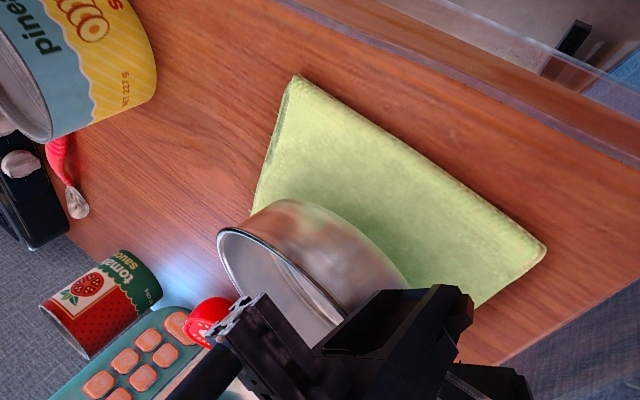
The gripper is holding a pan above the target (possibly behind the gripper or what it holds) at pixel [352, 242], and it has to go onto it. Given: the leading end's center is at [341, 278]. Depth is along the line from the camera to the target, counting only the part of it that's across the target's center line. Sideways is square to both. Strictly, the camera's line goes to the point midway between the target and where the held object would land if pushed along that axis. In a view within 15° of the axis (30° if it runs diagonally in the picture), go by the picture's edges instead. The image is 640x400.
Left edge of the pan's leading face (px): [273, 211]
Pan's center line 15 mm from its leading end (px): [319, 302]
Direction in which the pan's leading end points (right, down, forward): [0.66, -0.57, 0.49]
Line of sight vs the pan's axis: 66°
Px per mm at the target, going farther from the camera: 1.5
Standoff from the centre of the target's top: 10 mm
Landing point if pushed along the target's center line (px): [352, 264]

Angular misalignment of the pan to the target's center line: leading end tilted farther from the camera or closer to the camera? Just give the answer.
Closer

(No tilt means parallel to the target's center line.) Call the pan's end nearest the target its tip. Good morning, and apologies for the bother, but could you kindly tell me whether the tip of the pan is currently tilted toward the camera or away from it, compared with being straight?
Toward

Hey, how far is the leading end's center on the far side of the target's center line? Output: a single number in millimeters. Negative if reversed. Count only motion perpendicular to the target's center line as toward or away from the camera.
12

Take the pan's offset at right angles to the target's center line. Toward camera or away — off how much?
12 mm away from the camera.
